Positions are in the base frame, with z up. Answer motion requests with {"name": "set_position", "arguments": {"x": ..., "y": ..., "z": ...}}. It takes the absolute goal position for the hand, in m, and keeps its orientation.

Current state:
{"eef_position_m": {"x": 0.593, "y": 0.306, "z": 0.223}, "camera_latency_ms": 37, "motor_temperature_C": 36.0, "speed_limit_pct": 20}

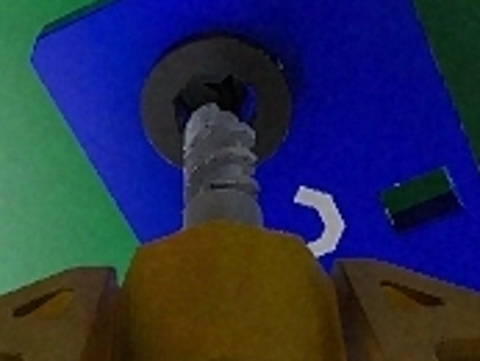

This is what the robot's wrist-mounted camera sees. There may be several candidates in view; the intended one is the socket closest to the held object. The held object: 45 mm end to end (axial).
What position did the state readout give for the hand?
{"x": 0.593, "y": 0.306, "z": 0.223}
